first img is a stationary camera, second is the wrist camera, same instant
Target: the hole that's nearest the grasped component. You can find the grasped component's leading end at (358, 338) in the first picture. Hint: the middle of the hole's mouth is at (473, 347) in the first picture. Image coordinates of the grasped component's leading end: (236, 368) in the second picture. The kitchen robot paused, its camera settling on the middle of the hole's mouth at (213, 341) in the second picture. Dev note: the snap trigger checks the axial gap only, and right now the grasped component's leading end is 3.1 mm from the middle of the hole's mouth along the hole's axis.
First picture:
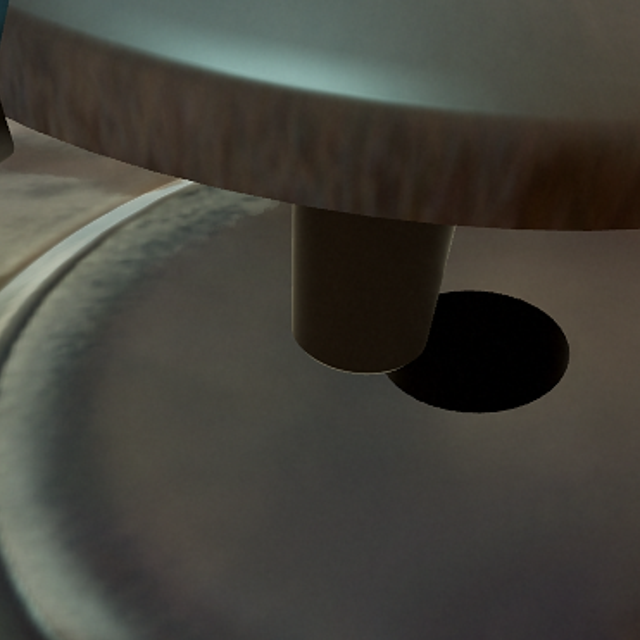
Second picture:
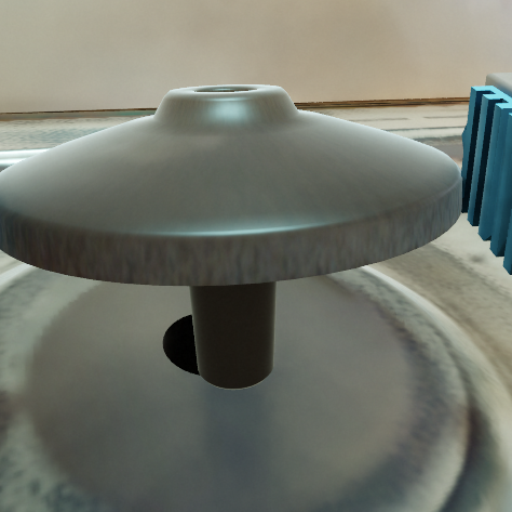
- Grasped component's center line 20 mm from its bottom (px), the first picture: (380, 166)
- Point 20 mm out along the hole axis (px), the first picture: (479, 188)
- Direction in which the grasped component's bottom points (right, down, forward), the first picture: [-0.13, 0.80, 0.59]
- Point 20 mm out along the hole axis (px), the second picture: (219, 257)
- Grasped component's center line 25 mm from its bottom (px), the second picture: (231, 244)
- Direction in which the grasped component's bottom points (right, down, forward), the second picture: [0.03, 0.99, 0.15]
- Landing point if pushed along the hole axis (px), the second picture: (235, 382)
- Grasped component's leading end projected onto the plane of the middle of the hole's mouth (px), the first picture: (360, 359)
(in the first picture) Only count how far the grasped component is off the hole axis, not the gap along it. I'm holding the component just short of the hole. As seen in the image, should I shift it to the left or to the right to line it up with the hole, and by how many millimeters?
To the right, 12.5 mm
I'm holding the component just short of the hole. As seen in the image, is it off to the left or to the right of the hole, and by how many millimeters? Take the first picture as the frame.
To the left, 12.5 mm
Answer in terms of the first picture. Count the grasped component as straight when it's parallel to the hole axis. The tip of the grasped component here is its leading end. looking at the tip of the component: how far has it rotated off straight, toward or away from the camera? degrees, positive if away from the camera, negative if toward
-5°
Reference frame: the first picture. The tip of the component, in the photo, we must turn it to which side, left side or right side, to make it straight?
right
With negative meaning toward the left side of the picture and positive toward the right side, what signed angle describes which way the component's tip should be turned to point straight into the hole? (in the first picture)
+8°
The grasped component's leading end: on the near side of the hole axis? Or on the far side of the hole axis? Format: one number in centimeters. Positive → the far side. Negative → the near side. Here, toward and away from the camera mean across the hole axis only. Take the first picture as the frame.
-0.19
